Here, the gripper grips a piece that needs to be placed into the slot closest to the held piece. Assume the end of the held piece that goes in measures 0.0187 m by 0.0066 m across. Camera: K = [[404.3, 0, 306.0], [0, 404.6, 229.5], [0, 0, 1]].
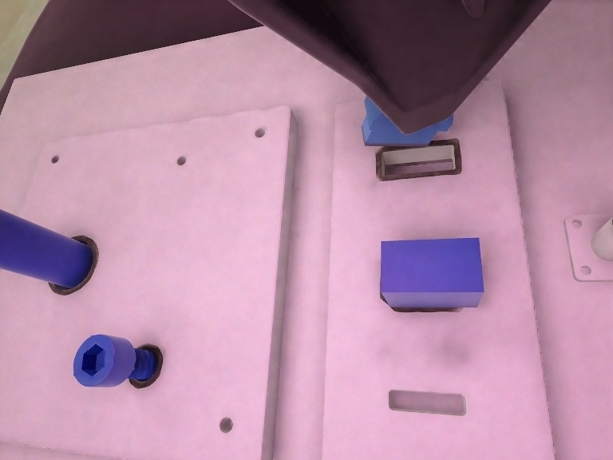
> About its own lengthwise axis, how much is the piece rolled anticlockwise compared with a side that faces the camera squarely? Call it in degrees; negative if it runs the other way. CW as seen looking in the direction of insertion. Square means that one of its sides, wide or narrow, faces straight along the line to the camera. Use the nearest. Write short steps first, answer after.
Across its lower end, its midline runs from (362, 136) to (425, 137)
Square to the camera, that would run from (365, 121) to (423, 152)
So it's rolled about 34° anticlockwise
So: 34

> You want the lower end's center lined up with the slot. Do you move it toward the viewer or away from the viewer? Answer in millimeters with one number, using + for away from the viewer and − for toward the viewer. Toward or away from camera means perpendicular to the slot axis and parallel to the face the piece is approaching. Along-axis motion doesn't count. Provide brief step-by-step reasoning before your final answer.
Lower end at (394, 136), slot at (417, 159)
Gap along the axis ≈ 6.7 mm
Pushed straight in, it lands at (396, 149)
Its miss has a component of 13.7 px away from the viewer
Scale that way ≈ 2.95 px/mm
Offset = 13.7 / 2.95 = 4.6 mm
So: -4.6

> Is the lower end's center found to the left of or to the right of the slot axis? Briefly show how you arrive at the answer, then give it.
Lower end at (394, 136), slot at (417, 159)
Gap along the axis ≈ 6.7 mm
Pushed straight in, it lands at (396, 149)
Its miss has a component of 19.1 px to the left
Scale that way ≈ 3.53 px/mm
Offset = 19.1 / 3.53 = 5.4 mm
So: Left

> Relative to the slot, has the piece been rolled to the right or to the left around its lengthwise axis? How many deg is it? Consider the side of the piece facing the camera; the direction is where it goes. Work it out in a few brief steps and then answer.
Across its lower end, its midline runs from (362, 136) to (425, 137)
Matched to the slot, that would run from (362, 132) to (425, 141)
So it's rolled about 9° to the right
So: Right, 9°
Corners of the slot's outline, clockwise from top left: (381, 150), (453, 143), (456, 169), (381, 176)
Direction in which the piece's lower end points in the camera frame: [-0.15, 0.41, 0.90]
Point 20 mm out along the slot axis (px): (413, 118)
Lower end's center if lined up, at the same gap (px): (416, 147)
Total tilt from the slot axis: 25°
